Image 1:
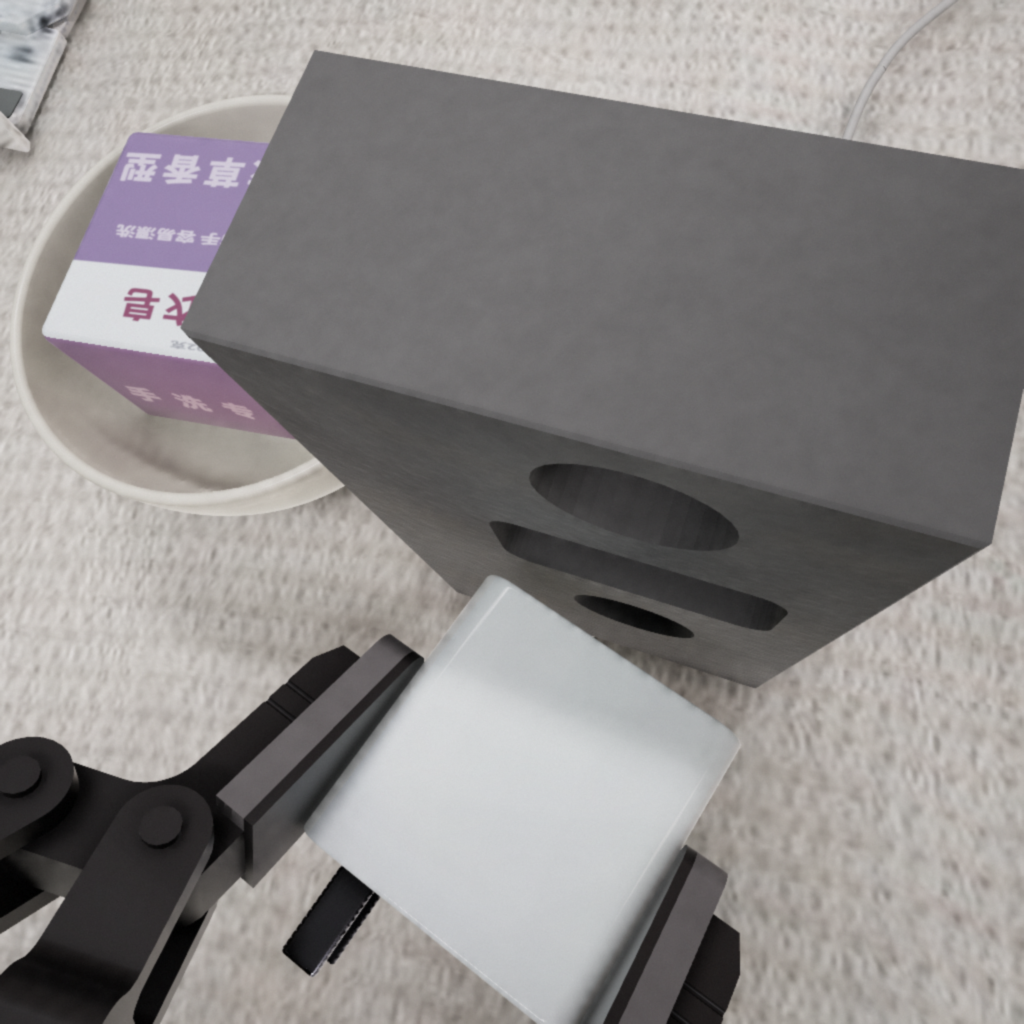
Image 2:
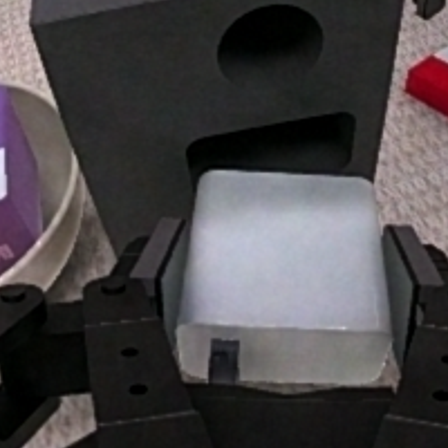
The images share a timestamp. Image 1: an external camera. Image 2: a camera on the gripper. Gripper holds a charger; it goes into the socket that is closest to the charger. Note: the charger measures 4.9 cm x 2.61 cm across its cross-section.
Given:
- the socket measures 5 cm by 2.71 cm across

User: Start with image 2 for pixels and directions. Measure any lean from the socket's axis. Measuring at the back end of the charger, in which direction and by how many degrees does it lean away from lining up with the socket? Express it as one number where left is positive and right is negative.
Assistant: +13°
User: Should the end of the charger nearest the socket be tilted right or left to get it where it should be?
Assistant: left
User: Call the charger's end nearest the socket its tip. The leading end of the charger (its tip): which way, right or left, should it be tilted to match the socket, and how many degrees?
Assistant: Left, 13°
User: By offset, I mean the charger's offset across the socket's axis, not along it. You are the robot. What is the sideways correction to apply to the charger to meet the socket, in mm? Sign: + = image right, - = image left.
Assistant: +1 mm
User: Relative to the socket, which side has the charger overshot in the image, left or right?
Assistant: Left
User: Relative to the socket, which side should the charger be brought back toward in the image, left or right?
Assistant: Right
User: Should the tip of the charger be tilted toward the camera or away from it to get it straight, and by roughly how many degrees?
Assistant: Toward the camera, 11°
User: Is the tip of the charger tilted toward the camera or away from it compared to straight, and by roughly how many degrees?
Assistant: Away from the camera, 11°
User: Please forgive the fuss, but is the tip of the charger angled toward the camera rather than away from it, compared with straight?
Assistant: No
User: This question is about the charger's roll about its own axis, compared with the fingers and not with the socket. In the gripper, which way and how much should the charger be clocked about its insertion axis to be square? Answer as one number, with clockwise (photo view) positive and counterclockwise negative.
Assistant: -2°
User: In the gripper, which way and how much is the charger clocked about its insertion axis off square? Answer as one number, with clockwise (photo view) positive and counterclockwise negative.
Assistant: 2°
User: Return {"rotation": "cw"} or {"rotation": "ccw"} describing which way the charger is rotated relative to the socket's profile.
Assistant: {"rotation": "cw"}
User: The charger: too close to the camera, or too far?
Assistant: Too far
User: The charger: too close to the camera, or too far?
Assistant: Too far
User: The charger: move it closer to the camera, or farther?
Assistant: Closer
